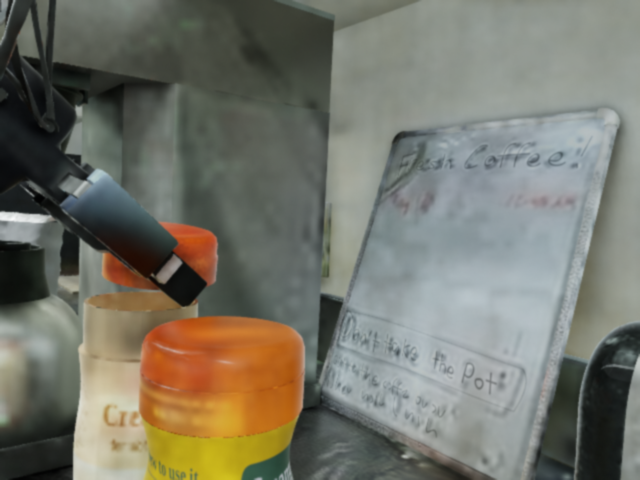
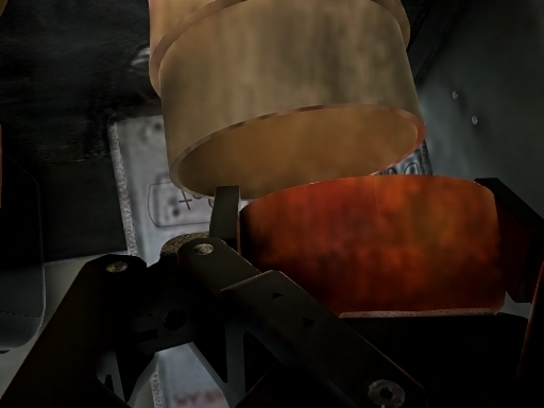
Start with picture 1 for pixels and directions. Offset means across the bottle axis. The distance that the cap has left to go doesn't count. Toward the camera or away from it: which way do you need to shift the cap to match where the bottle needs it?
Toward
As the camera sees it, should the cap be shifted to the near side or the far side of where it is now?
the near side
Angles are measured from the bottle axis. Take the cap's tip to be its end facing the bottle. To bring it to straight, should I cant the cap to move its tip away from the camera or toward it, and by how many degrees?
Tip toward the camera, 6°
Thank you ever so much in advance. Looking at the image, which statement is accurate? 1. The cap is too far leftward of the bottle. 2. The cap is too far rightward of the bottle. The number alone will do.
2
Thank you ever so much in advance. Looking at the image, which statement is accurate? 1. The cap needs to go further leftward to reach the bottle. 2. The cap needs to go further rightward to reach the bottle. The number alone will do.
1
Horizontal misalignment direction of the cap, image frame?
right
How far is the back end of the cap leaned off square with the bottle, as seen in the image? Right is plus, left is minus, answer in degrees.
2°
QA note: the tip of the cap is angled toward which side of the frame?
Left
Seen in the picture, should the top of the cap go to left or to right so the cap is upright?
left
